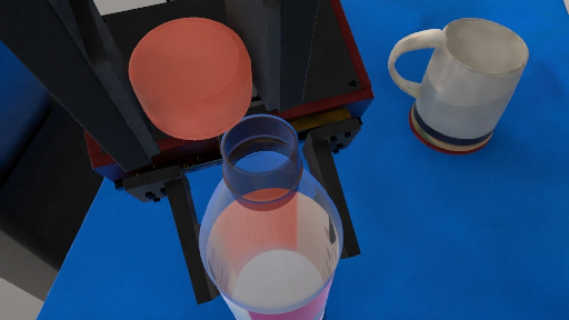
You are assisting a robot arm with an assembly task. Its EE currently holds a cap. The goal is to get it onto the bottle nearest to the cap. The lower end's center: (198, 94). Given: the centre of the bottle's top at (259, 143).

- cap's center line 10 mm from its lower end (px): (192, 71)
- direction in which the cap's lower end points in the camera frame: [-0.03, 0.43, 0.90]
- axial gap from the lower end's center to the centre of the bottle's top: 24.4 mm
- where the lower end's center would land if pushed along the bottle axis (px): (214, 147)
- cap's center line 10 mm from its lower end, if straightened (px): (190, 66)
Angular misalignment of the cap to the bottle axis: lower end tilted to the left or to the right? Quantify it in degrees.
left, 1°
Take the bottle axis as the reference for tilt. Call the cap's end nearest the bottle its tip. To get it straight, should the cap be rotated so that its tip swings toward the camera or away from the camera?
Toward the camera
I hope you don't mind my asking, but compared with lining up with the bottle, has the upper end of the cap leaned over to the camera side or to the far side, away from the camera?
Camera side
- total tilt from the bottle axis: 10°
